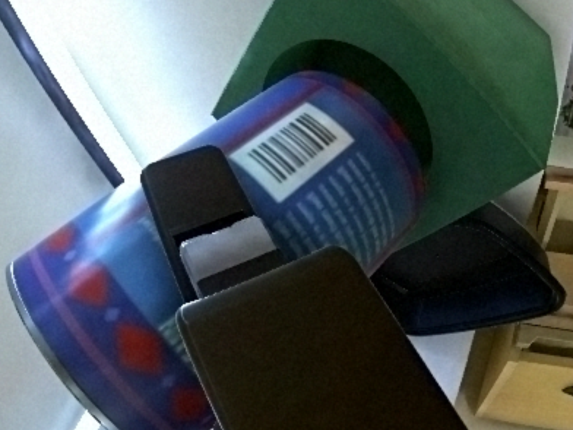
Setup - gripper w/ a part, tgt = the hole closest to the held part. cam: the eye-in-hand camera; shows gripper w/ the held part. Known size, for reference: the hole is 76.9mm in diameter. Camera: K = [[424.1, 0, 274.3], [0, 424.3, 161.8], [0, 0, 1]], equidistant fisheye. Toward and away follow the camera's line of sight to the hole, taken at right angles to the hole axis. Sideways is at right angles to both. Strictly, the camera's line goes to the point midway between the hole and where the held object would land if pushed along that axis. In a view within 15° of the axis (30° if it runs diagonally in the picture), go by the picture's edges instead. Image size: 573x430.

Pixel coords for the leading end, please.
(342, 159)
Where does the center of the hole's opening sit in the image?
(338, 134)
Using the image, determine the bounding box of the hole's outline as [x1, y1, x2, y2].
[261, 39, 432, 215]
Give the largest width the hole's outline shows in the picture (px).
197 px
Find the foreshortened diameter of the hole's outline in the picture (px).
145 px
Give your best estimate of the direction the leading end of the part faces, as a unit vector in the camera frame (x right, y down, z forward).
[0.71, -0.53, 0.46]
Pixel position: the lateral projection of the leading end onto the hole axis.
(328, 144)
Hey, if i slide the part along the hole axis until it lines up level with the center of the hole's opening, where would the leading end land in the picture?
(352, 148)
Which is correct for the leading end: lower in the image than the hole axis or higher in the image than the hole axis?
Lower
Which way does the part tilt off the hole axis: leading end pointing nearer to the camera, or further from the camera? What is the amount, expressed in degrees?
Nearer, 10°
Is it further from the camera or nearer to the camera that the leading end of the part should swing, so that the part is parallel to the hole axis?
Further
